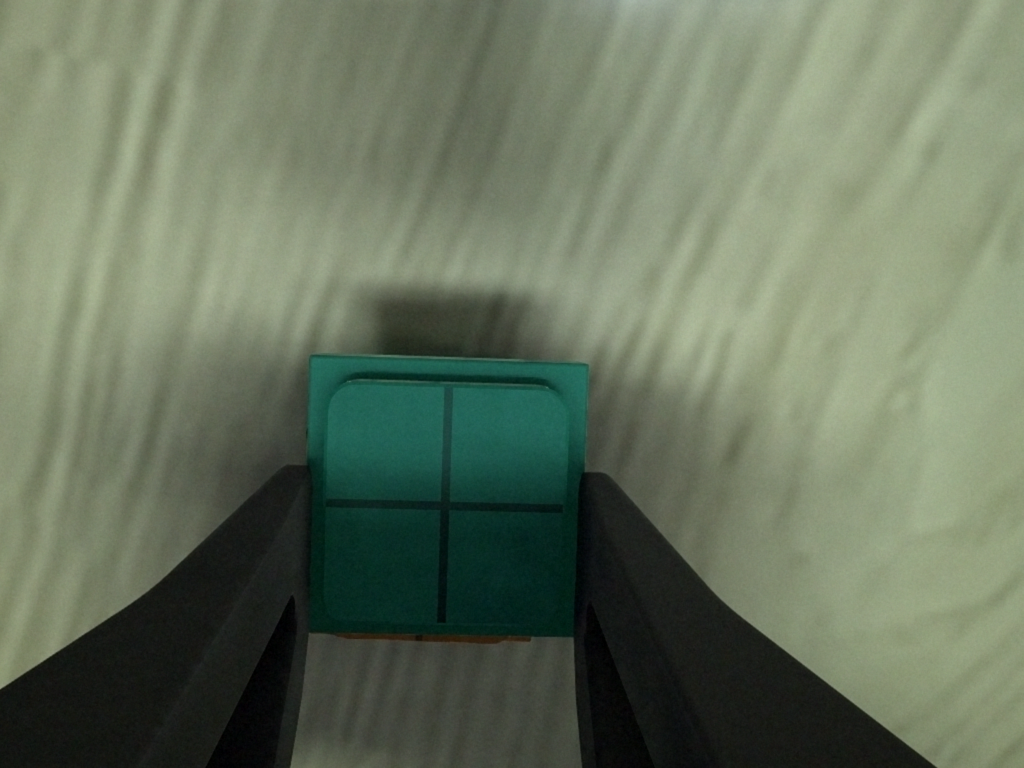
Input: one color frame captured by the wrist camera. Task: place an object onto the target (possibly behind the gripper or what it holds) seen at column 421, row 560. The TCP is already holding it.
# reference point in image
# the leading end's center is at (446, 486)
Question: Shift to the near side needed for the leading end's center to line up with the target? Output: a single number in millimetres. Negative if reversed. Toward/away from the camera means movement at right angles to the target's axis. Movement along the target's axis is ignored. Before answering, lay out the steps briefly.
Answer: Leading end at (446, 486), target at (421, 560)
Gap along the axis ≈ 5.7 mm
Pushed straight on, it lands at (448, 465)
Its miss has a component of 97.6 px to the near side
Scale that way ≈ 6.75 px/mm
Offset = 97.6 / 6.75 = 14.5 mm
Answer: -14.5
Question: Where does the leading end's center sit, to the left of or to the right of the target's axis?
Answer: Right
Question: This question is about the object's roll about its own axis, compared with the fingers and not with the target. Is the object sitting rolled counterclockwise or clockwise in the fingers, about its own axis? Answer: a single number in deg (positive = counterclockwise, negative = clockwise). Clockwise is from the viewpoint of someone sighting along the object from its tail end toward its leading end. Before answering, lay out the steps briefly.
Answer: Across its leading end, its midline runs from (316, 482) to (575, 489)
Square in the fingers, that would run from (316, 482) to (575, 489)
So it's rolled about 0°
Answer: 0
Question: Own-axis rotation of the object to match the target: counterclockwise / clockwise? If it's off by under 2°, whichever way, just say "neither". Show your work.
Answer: Across its leading end, its midline runs from (316, 482) to (575, 489)
Matched to the target, that would run from (316, 480) to (574, 491)
So it's rolled about 1° counterclockwise
Answer: neither
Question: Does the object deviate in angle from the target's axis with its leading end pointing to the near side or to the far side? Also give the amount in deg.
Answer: Far side, 19°
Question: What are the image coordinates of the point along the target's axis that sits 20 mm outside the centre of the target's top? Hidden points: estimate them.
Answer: (410, 653)
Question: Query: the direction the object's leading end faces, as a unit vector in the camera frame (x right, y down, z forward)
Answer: [-0.05, -0.05, 1.00]
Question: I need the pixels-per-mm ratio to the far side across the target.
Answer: 6.5
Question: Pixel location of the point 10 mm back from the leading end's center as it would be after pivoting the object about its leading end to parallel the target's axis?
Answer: (443, 527)
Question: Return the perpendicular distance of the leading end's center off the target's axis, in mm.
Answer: 14.6 mm
